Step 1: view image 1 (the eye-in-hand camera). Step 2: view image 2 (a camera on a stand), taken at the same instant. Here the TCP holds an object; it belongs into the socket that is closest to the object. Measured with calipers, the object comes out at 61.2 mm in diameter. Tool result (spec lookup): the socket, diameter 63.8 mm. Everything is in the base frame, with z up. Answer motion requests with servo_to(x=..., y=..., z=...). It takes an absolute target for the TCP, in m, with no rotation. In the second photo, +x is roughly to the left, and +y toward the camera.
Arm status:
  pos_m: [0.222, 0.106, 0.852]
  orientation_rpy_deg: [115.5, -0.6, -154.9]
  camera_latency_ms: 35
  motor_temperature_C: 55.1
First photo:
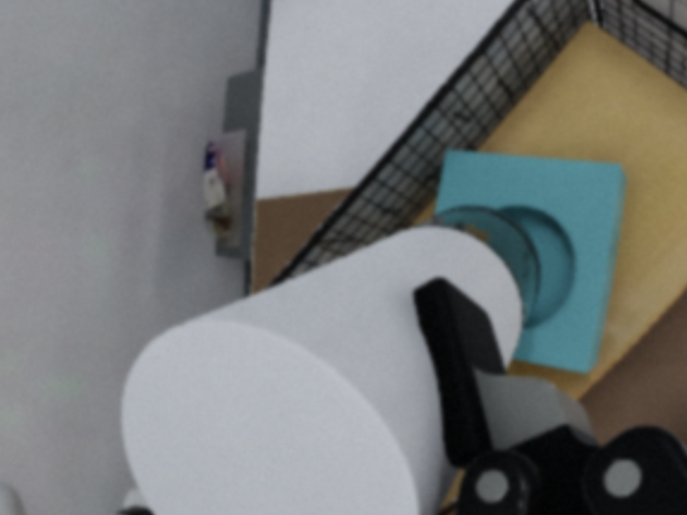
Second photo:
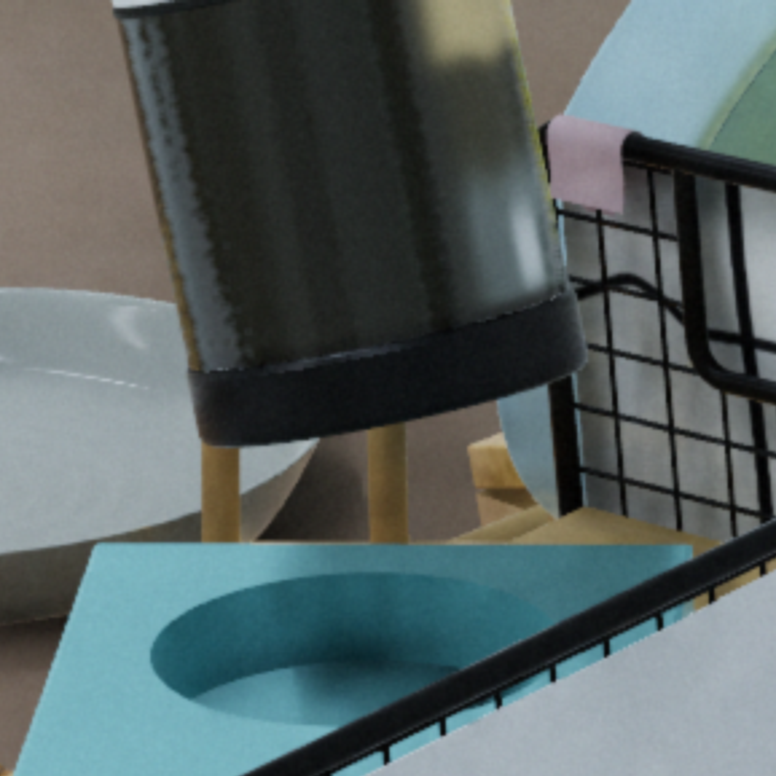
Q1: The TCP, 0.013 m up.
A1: servo_to(x=0.222, y=0.106, z=0.865)
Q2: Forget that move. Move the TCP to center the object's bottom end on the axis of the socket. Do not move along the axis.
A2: servo_to(x=0.230, y=0.110, z=0.852)
